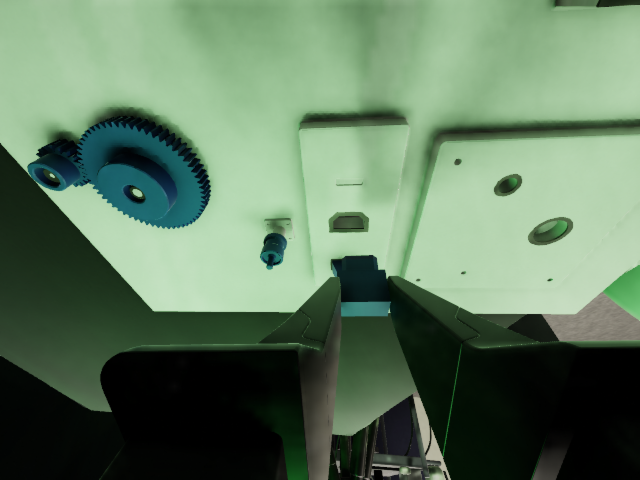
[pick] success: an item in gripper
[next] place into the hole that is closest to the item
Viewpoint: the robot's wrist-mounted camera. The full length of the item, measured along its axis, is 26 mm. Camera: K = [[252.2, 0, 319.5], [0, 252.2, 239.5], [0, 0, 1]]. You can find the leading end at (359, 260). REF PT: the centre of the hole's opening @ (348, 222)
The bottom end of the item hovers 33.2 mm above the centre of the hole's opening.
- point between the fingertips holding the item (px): (358, 288)
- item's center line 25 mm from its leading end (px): (363, 306)
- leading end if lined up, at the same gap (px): (351, 264)
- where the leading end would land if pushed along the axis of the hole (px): (354, 218)
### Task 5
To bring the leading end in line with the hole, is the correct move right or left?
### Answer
left
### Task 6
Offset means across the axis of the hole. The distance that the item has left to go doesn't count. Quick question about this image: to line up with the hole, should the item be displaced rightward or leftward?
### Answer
It should be displaced leftward.
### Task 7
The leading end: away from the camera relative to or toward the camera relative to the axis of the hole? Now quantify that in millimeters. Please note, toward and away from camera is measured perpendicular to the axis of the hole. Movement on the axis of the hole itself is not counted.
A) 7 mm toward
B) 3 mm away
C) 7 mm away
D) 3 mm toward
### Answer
D
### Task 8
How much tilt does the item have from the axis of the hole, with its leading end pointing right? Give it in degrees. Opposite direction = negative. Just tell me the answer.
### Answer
0
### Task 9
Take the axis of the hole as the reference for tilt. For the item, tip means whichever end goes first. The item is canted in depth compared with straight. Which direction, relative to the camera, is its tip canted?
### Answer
Toward the camera
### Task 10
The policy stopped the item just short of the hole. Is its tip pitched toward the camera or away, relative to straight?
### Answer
Its tip is pitched toward the camera.
